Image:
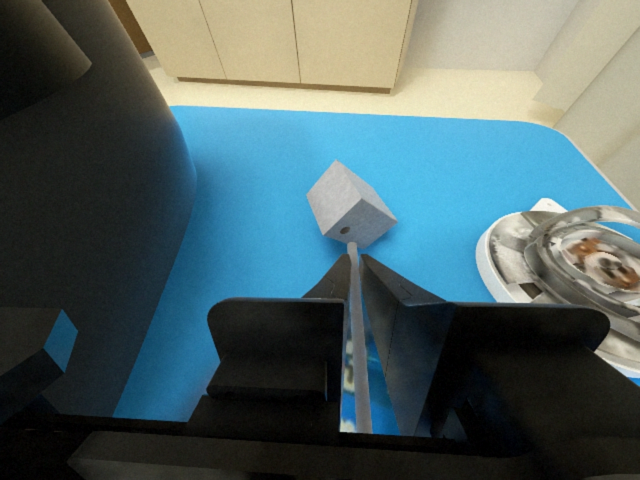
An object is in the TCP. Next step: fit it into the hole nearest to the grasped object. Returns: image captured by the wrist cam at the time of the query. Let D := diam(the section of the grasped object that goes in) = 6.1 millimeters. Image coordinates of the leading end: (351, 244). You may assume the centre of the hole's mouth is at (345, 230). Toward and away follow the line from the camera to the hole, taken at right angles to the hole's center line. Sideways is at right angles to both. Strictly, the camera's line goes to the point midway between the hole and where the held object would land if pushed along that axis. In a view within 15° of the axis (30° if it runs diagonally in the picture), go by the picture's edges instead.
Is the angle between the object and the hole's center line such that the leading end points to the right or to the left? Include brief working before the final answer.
Leading end at (351, 244)
50 mm back along its center line: (357, 328)
If it were straight, that would be at (392, 322)
The difference has a component of 33.0 px to the left
At about 2.04 px/mm, that's 33.0 / 2.04 = 16.2 mm
Its rear end leans asin(16.2 / 50) = 19° that way, so its leading end points to the right
Answer: right

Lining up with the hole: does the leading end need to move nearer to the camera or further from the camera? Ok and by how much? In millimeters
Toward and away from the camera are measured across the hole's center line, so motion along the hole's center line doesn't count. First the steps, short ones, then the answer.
Leading end at (351, 244), hole at (345, 230)
Gap along the axis ≈ 8.9 mm
Pushed straight in, it lands at (346, 233)
Its miss has a component of 3.6 px further from the camera
Scale that way ≈ 0.86 px/mm
Offset = 3.6 / 0.86 = 4.2 mm
Answer: 4.2 mm nearer
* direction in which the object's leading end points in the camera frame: [0.03, -0.82, 0.57]
